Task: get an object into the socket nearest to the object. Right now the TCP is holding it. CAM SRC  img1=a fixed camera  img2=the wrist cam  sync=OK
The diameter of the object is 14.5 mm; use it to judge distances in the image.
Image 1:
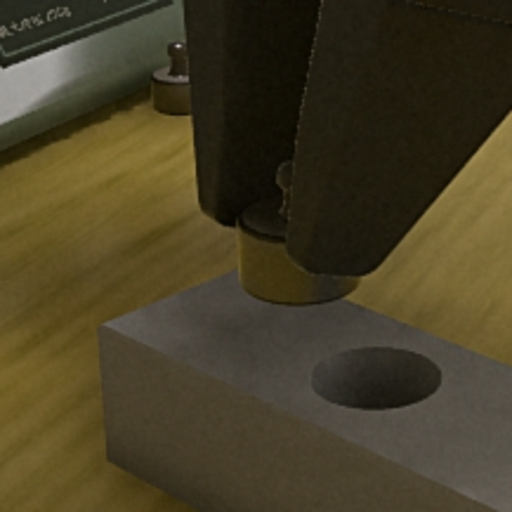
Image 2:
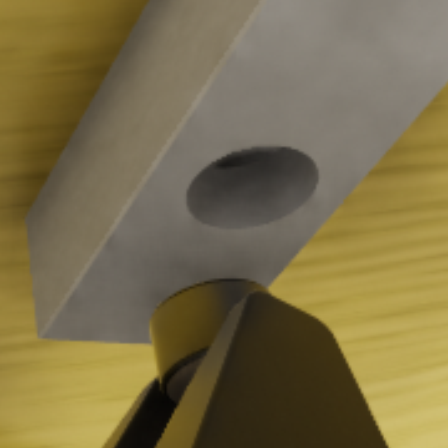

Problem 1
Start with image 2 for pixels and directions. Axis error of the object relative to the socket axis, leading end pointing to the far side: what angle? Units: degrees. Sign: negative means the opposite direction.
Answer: 0

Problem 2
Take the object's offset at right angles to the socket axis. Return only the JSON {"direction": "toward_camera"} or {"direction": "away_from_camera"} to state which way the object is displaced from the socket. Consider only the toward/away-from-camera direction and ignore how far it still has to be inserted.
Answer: {"direction": "away_from_camera"}

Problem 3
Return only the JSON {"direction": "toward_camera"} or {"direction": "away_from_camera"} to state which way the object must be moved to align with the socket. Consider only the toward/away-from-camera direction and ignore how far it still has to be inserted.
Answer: {"direction": "toward_camera"}

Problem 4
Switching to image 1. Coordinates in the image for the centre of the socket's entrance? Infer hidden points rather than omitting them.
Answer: (376, 377)

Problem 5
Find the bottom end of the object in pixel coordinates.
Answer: (301, 281)

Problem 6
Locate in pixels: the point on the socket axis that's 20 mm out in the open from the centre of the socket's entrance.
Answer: (375, 218)

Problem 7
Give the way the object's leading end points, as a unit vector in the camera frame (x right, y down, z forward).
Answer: [-0.03, 0.92, 0.39]

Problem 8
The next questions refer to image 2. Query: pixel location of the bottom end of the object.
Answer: (211, 310)

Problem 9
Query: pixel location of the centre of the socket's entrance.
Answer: (253, 189)

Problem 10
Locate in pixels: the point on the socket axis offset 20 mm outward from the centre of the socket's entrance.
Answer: (294, 346)

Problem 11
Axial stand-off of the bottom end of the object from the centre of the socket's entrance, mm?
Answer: 8.1 mm

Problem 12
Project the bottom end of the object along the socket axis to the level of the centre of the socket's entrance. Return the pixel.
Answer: (198, 252)

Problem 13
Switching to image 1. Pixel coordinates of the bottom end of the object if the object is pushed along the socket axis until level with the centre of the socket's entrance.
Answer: (302, 341)

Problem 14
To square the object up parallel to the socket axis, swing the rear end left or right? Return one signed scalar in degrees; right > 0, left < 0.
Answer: 0

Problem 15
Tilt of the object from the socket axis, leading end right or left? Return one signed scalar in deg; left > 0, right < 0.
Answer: 0
